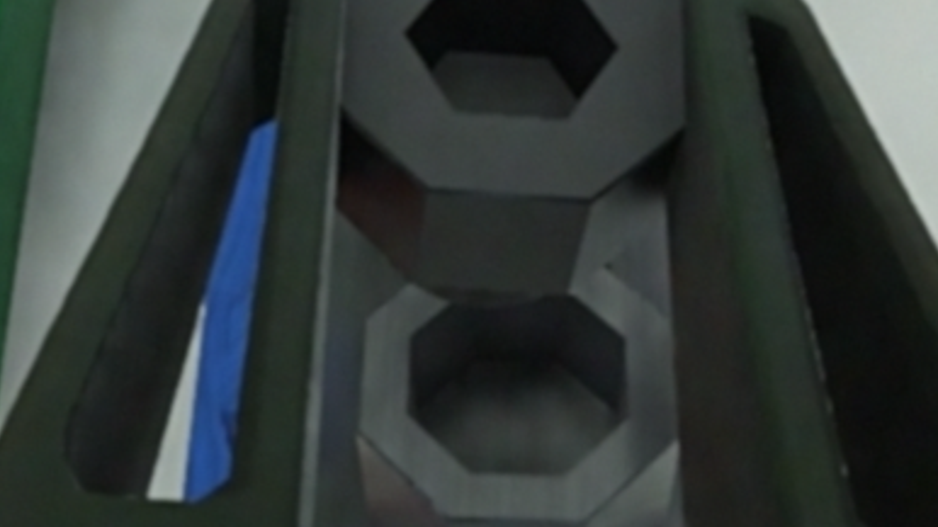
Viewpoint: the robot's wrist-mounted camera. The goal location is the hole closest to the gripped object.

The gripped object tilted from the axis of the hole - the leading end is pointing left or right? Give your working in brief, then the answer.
Leading end at (480, 214)
20 mm back along its center line: (509, 49)
If it were straight, that would be at (477, 44)
The difference has a component of 32.5 px right
At about 15.01 px/mm, that's 32.5 / 15.01 = 2.2 mm
Its upper end leans asin(2.2 / 20) = 6° that way, so its leading end points left
Final answer: left
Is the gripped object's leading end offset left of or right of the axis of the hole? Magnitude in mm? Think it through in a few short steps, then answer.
Leading end at (480, 214), hole at (517, 375)
Gap along the axis ≈ 17.6 mm
Pushed straight in, it lands at (482, 332)
Its miss has a component of 34.2 px left
Scale that way ≈ 12.08 px/mm
Offset = 34.2 / 12.08 = 2.8 mm
Final answer: left, 2.8 mm
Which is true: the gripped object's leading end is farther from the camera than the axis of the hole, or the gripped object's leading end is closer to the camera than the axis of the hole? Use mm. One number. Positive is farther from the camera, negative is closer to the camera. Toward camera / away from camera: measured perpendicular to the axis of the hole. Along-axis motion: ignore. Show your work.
Leading end at (480, 214), hole at (517, 375)
Gap along the axis ≈ 17.6 mm
Pushed straight in, it lands at (482, 332)
Its miss has a component of 42.6 px farther from the camera
Scale that way ≈ 10.46 px/mm
Offset = 42.6 / 10.46 = 4.1 mm
Final answer: +4.1
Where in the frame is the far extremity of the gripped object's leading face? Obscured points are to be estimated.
(480, 124)
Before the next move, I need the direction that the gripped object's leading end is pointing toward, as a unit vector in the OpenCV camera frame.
[-0.04, 0.56, 0.83]
